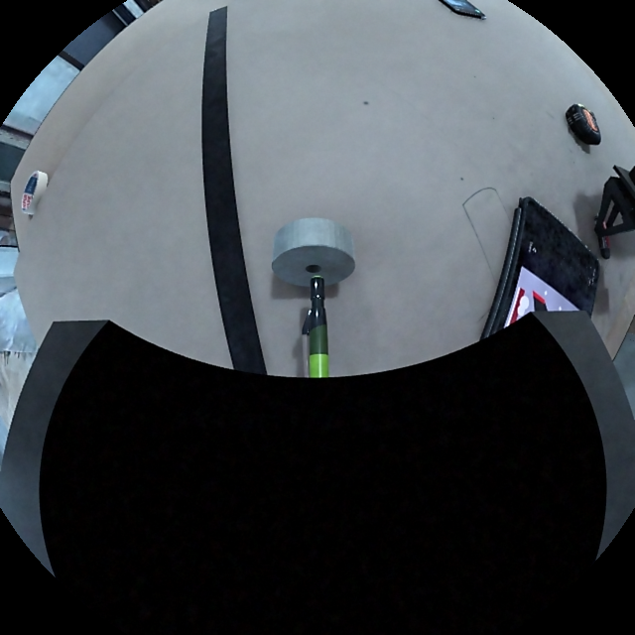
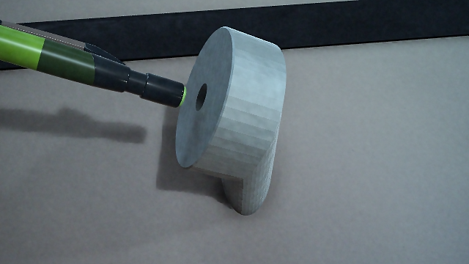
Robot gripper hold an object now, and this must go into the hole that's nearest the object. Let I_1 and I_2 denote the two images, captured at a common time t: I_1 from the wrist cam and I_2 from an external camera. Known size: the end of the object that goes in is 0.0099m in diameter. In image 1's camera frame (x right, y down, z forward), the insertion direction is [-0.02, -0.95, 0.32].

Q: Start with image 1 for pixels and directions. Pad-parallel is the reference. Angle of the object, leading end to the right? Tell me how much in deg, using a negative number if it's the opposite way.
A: 0
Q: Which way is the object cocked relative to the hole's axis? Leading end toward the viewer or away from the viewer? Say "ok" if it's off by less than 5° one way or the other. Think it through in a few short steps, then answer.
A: If it were straight, the object would be seen about 62° from end-on
It's seen about 62° from end-on
Its tail end leans 62 - 62 = 0°
So: ok
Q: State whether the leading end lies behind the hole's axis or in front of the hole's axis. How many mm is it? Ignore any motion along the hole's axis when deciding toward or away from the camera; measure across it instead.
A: 0.0 mm
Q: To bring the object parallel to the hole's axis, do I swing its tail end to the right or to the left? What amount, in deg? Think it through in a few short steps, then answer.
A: Leading end at (317, 277)
50 mm back along its center line: (318, 352)
If it were straight, that would be at (318, 352)
The difference has a component of 0.2 px to the right
At about 1.67 px/mm, that's 0.2 / 1.67 = 0.1 mm
Its tail end leans asin(0.1 / 50) = 0° that way
So: 0°
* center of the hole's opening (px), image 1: (313, 268)
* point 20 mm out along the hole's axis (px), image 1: (313, 295)
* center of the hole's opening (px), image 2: (201, 97)
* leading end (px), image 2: (183, 97)
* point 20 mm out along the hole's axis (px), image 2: (151, 82)
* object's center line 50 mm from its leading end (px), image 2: (47, 56)
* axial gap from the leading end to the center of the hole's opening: 6.9 mm
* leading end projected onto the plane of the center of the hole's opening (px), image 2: (200, 102)
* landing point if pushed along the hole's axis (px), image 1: (317, 268)
